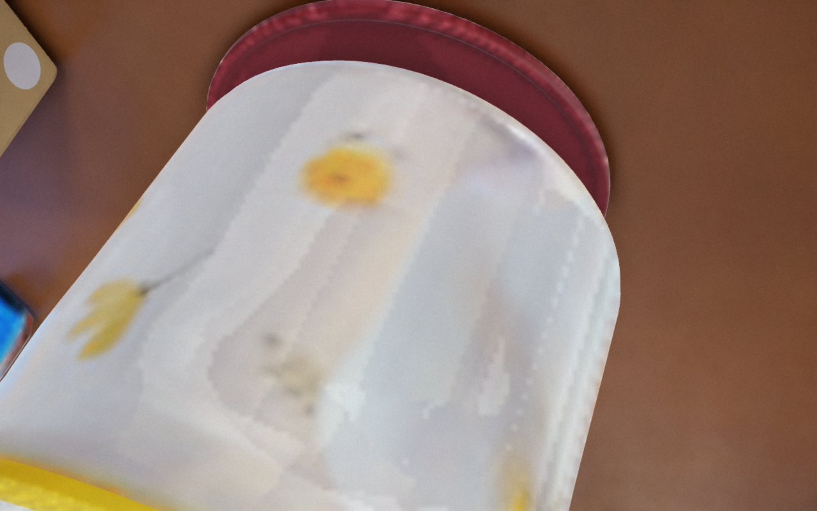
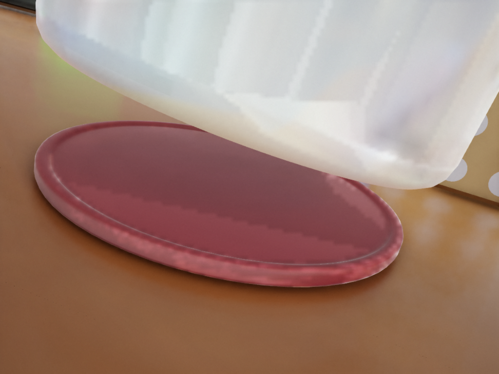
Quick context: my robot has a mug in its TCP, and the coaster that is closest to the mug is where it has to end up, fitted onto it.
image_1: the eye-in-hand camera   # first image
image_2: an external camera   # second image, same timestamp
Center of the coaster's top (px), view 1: (400, 178)
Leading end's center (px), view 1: (402, 235)
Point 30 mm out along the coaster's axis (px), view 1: (362, 288)
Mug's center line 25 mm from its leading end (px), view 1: (356, 330)
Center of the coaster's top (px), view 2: (229, 172)
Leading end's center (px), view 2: (247, 107)
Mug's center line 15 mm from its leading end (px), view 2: (271, 42)
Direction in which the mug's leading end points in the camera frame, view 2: [-0.35, 0.89, 0.30]
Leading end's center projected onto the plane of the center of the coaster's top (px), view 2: (229, 181)
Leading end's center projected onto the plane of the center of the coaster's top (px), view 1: (423, 169)
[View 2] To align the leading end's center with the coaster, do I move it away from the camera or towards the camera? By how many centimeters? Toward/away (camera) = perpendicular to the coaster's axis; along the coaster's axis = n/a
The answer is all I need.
0.7 cm away
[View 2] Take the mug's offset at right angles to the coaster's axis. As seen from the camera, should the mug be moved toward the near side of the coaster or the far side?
far
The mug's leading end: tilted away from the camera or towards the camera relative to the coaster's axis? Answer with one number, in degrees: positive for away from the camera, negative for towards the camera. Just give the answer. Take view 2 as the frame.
-2
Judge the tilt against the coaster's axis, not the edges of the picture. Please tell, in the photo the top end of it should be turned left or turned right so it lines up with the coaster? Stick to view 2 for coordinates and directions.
left
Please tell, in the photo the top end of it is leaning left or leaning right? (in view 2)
right
